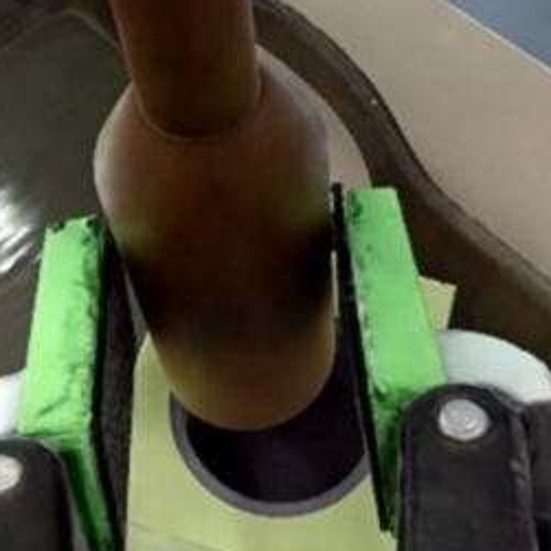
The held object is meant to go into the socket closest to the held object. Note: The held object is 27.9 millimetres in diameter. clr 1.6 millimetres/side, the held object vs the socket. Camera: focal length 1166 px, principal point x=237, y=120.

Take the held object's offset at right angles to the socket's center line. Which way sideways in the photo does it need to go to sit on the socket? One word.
right
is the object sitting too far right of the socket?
no
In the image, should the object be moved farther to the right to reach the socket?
Yes
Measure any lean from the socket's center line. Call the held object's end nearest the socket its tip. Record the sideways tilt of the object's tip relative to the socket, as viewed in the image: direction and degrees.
Right, 5°
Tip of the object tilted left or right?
Right
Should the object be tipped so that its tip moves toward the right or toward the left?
Its tip should move toward the left.
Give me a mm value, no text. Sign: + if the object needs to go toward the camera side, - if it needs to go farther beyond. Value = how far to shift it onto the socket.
7.1
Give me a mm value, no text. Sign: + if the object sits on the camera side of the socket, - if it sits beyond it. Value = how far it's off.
-7.1
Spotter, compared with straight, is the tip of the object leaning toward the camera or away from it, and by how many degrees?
Toward the camera, 4°
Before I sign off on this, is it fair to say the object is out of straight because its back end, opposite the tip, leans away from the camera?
Yes
